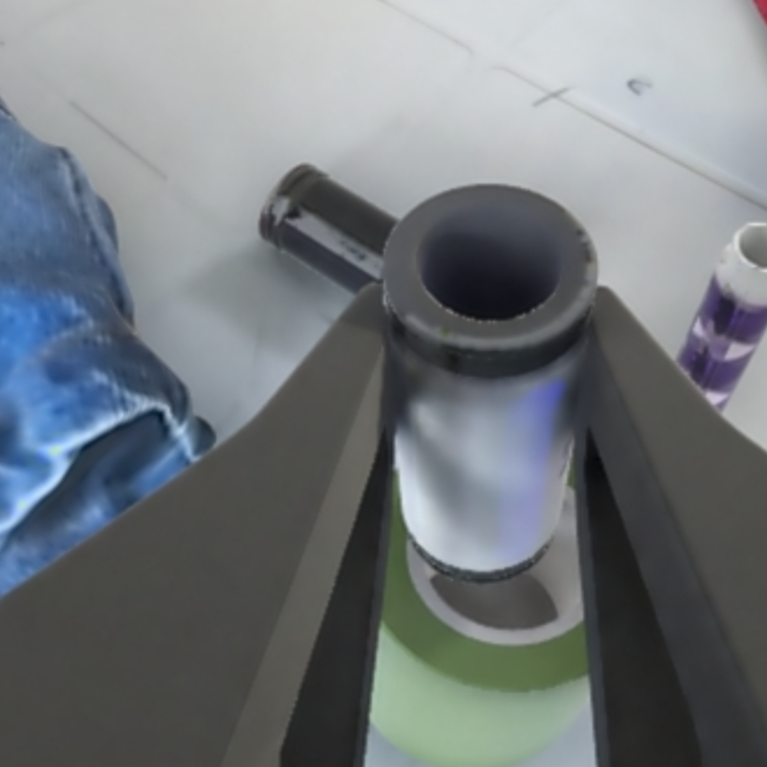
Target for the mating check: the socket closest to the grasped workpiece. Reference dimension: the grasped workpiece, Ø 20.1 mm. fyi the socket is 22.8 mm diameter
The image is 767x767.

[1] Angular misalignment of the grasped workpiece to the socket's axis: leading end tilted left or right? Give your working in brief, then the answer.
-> Leading end at (481, 518)
50 mm back along its center line: (489, 304)
If it were straight, that would be at (537, 297)
The difference has a component of 44.0 px left
At about 10.41 px/mm, that's 44.0 / 10.41 = 4.2 mm
Its tail end leans asin(4.2 / 50) = 5° that way, so its leading end points right
=> Right
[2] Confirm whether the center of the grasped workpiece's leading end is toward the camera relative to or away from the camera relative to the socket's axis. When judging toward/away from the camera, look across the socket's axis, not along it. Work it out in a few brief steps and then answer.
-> Leading end at (481, 518), socket at (509, 552)
Gap along the axis ≈ 2.0 mm
Pushed straight in, it lands at (479, 525)
Its miss has a component of 19.0 px away from the camera
Scale that way ≈ 6.58 px/mm
Offset = 19.0 / 6.58 = 2.9 mm
=> Away
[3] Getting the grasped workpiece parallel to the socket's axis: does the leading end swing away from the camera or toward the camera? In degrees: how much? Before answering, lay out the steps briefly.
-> Leading end at (481, 518)
50 mm back along its center line: (489, 304)
If it were straight, that would be at (537, 297)
The difference has a component of 16.7 px toward the camera
At about 8.14 px/mm, that's 16.7 / 8.14 = 2.1 mm
Its tail end leans asin(2.1 / 50) = 2° that way, so its leading end points away from the camera
=> Toward, 2 deg
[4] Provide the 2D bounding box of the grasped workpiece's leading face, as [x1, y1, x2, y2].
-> [406, 455, 556, 585]
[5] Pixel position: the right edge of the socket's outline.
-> (593, 573)
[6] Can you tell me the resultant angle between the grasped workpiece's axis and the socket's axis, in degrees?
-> 5 deg
